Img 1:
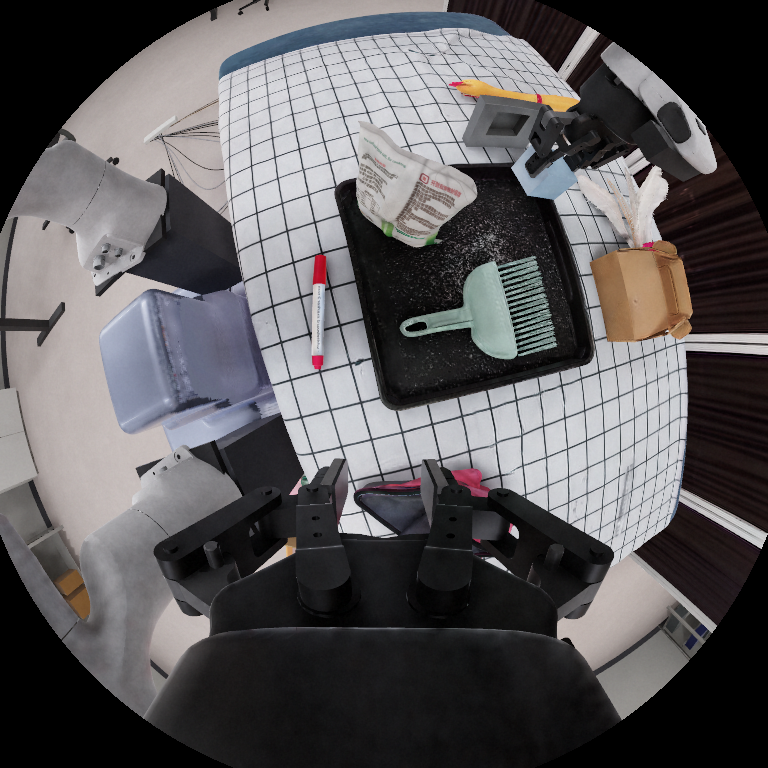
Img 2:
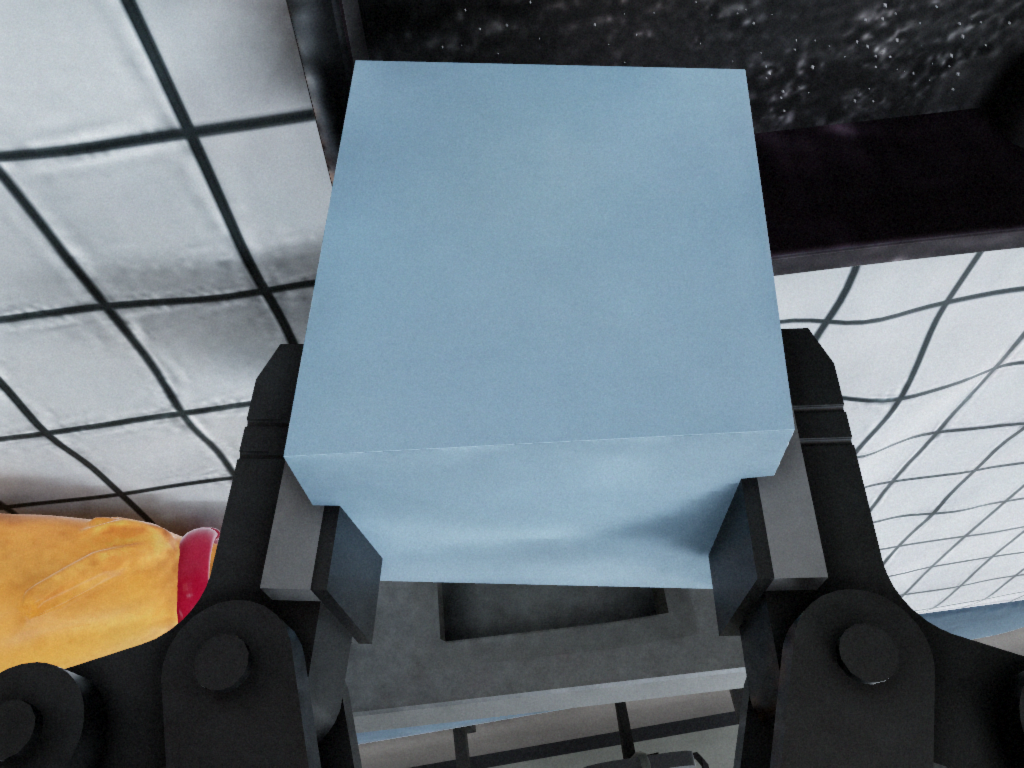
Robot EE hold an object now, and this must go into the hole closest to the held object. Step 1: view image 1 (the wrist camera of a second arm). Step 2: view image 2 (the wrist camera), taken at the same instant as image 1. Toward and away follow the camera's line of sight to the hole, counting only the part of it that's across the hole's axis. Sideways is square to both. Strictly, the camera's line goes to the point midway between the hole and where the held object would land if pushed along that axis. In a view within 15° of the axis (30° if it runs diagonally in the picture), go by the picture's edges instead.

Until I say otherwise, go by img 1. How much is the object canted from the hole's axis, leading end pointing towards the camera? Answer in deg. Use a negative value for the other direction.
-2
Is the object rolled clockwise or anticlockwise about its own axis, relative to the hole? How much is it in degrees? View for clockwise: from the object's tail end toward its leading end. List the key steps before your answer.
Across its leading end, its midline runs from [525, 170] to [546, 147]
Matched to the hole, that would run from [527, 170] to [544, 147]
So it's rolled about 8° clockwise
=> 8° clockwise
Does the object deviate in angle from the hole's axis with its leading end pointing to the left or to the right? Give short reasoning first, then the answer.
Leading end at [535, 159]
30 mm back along its center line: [546, 177]
If it were straight, that would be at [545, 177]
The difference has a component of 1.2 px to the right
At about 0.75 px/mm, that's 1.2 / 0.75 = 1.6 mm
Its tail end leans asin(1.6 / 30) = 3° that way, so its leading end points to the left
=> left
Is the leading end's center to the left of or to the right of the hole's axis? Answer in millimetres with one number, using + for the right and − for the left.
11.5
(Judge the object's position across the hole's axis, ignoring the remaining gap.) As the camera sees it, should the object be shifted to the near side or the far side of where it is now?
the far side
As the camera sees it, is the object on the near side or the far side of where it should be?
the near side
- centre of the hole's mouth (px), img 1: [507, 125]
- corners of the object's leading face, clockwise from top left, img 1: [531, 143], [560, 151], [539, 172], [511, 167]
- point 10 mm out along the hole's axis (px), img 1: [510, 130]
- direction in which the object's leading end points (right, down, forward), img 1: [-0.25, -0.97, -0.03]
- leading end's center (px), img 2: [542, 420]
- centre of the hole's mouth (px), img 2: [541, 520]
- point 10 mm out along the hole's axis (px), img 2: [541, 503]
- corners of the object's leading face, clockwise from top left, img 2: [395, 283], [696, 286], [723, 590], [358, 580]
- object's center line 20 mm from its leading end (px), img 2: [542, 355]
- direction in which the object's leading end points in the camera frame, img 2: [0.03, 0.47, 0.88]
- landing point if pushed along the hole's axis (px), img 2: [538, 578]
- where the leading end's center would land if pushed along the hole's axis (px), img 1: [512, 119]
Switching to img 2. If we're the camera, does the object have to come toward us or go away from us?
away from us
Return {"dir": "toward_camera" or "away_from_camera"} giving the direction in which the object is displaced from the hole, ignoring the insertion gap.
{"dir": "toward_camera"}
